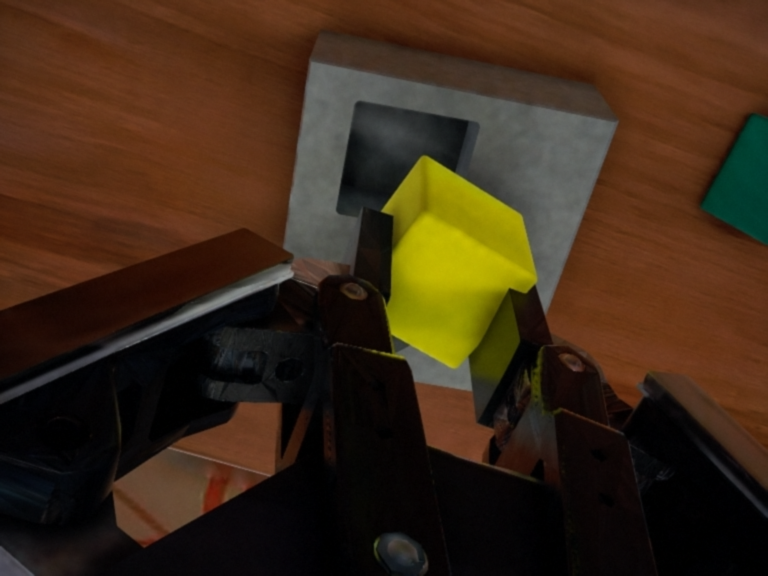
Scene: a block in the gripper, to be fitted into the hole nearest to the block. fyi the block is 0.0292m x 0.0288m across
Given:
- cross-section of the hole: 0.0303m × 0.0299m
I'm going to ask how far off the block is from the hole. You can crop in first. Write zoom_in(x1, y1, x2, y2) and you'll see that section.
zoom_in(230, 10, 590, 370)
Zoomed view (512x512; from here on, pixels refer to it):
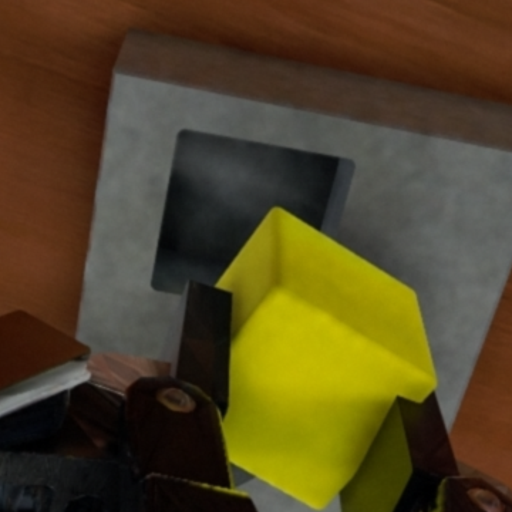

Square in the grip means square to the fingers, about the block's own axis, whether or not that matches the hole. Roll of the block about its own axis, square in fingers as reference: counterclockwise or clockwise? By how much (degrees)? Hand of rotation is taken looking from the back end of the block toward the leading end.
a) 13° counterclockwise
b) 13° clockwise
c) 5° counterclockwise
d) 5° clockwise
b

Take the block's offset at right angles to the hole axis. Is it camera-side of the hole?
No.

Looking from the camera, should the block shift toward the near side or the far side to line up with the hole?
Near side

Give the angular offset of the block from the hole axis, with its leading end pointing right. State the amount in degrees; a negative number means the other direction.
1

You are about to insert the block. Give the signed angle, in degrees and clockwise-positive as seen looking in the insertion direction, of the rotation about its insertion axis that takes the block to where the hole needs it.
-22°

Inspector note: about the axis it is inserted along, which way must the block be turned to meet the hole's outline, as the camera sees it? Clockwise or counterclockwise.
counterclockwise
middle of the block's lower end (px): (296, 311)
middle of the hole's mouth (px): (249, 227)
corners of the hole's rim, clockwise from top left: (178, 125), (357, 160), (313, 319), (149, 289)
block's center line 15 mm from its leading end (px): (298, 356)
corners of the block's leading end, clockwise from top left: (276, 199), (417, 291), (315, 410), (179, 331)
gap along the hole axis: 9 mm
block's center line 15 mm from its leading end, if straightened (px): (300, 355)
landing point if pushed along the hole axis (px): (294, 288)
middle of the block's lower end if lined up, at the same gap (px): (249, 249)
